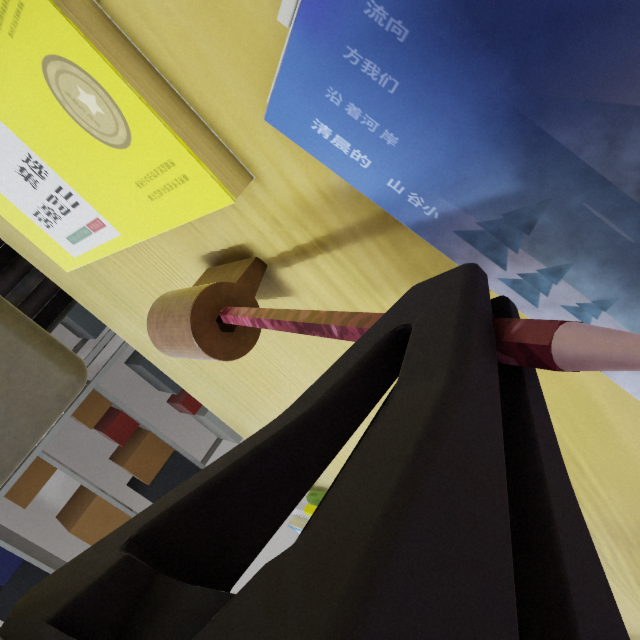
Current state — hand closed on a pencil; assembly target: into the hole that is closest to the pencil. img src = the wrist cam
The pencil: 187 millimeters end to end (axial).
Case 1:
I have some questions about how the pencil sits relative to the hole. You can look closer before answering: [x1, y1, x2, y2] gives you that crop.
[180, 260, 280, 360]
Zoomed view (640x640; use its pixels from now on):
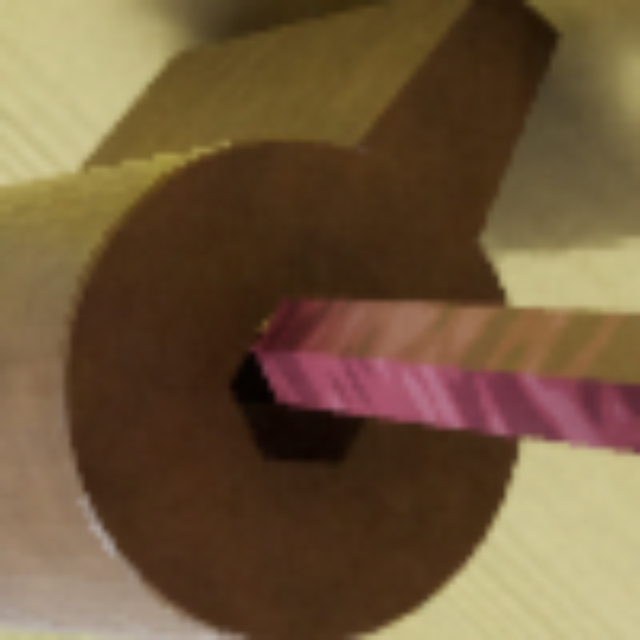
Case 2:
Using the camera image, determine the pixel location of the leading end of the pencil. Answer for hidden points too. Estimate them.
(312, 351)
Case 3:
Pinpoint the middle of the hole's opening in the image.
(304, 392)
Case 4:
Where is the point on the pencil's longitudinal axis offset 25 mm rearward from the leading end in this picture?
(430, 362)
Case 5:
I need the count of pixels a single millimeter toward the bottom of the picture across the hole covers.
16.6
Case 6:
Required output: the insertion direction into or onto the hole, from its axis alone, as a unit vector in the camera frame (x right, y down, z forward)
[-0.57, 0.03, 0.82]
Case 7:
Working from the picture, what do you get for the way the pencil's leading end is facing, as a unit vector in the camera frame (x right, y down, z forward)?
[-0.40, -0.03, 0.92]
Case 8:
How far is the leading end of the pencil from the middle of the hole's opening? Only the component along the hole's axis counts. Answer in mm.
3 mm
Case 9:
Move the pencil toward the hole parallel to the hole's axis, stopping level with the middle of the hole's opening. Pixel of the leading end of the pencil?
(289, 353)
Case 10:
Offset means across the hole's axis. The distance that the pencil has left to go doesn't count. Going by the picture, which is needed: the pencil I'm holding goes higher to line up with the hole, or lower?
lower
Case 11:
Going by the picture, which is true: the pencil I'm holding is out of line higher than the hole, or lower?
higher
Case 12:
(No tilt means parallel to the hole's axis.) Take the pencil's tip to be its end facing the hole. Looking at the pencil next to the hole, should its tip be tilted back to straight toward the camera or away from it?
Its tip should be tilted back toward the camera.
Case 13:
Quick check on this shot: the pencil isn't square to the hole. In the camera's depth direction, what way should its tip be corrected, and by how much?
Toward the camera, 11.8°
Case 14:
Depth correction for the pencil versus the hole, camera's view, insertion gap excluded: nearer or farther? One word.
farther
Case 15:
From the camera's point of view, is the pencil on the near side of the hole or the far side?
The near side.
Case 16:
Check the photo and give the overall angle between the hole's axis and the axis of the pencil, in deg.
12.1
